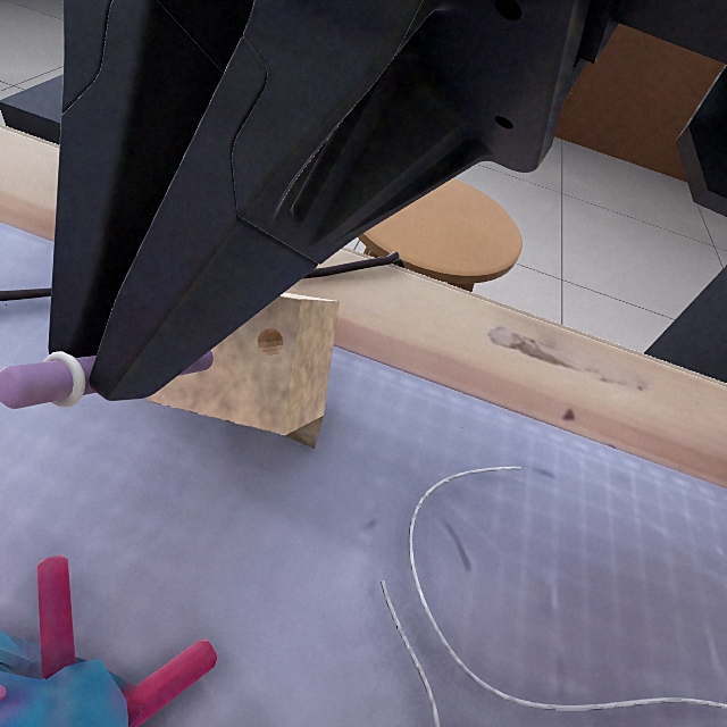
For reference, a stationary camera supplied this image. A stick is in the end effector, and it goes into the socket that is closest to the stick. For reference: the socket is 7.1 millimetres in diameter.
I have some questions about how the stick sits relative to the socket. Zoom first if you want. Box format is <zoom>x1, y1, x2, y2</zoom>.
<zoom>190, 280, 320, 410</zoom>
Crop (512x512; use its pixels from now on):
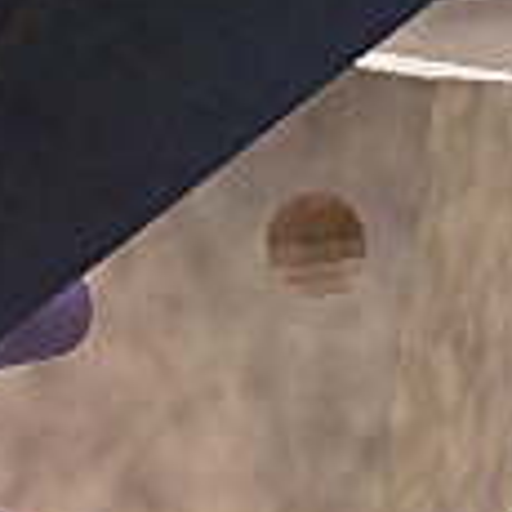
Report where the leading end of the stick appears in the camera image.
(57,302)
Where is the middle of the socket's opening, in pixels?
(315,247)
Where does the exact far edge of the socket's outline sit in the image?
(265,253)
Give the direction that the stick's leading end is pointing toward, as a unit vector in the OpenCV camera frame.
[0.33, -0.12, 0.94]
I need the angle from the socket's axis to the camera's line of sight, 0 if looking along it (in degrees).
28 deg
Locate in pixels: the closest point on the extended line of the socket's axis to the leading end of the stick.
(73,275)
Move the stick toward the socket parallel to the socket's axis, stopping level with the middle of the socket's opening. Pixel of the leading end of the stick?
(302,269)
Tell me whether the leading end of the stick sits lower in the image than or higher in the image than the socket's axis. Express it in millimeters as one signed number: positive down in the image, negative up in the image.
1.3
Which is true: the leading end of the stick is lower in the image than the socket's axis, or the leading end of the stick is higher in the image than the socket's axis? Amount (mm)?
Lower, 1.3 mm
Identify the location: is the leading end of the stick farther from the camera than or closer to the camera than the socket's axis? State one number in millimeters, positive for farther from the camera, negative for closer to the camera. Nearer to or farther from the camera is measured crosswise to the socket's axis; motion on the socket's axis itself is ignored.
1.2
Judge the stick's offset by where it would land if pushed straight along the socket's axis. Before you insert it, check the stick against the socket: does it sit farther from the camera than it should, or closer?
Farther
